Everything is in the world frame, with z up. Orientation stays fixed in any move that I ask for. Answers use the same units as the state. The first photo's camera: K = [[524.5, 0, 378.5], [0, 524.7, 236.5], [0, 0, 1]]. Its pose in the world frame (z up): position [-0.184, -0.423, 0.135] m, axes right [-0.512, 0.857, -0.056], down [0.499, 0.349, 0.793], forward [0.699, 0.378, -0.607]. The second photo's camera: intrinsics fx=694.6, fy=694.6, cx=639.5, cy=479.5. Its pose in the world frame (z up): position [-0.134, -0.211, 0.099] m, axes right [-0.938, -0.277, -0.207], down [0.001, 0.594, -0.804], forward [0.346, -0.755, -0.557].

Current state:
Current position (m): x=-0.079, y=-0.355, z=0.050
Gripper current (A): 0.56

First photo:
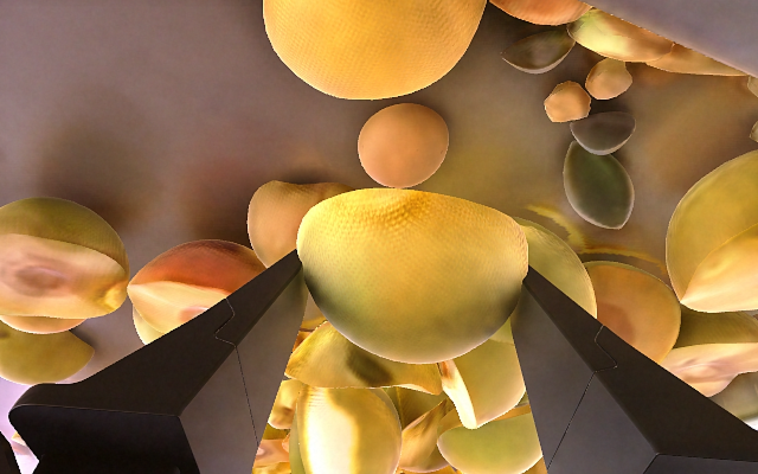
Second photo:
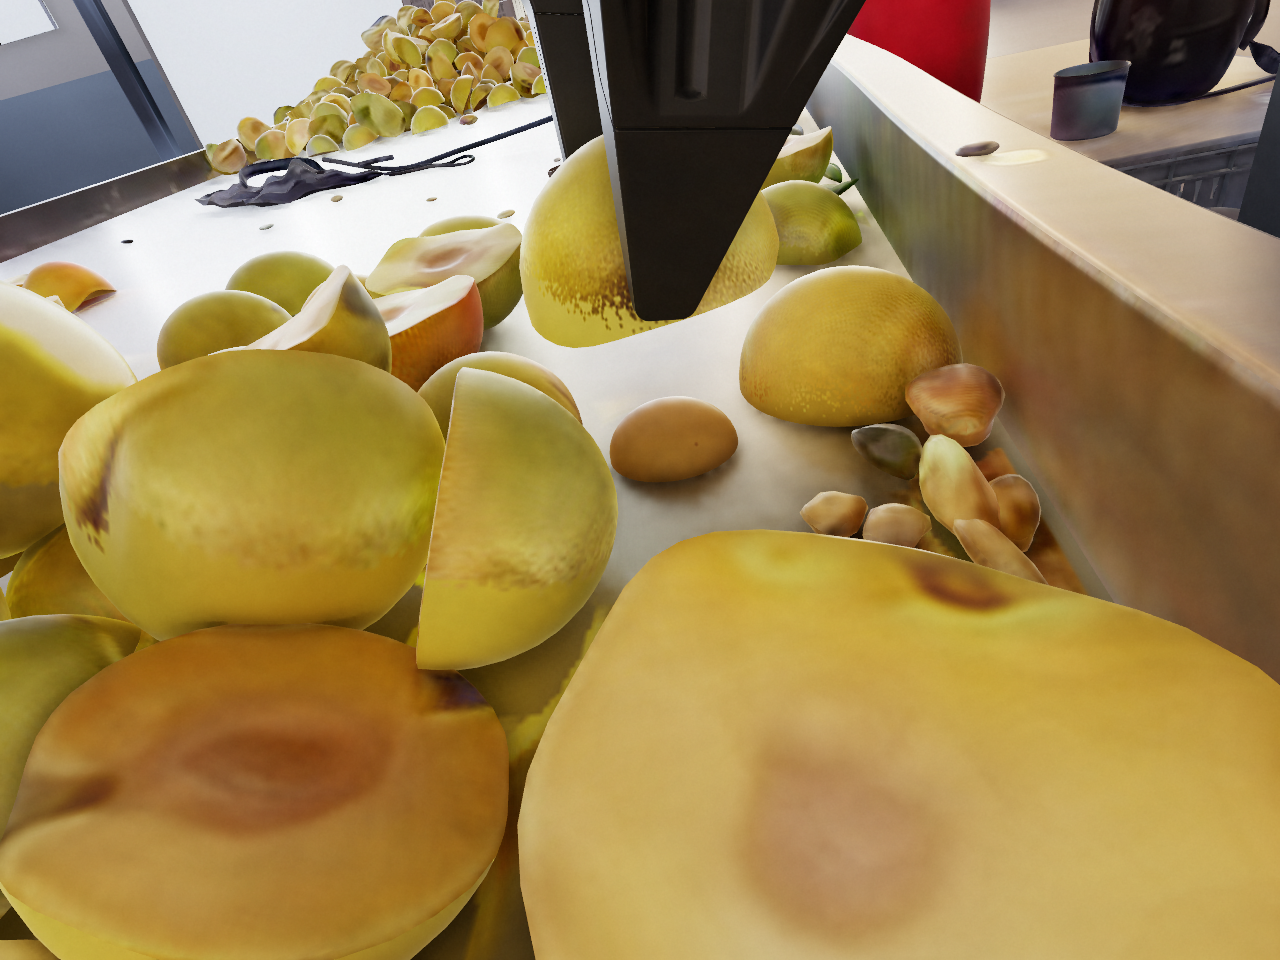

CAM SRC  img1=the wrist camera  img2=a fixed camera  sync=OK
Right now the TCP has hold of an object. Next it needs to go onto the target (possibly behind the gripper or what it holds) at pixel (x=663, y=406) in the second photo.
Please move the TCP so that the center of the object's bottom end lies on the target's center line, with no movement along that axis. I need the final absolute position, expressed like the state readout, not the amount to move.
x=-0.075, y=-0.356, z=0.050
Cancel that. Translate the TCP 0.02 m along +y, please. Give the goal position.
x=-0.079, y=-0.335, z=0.050
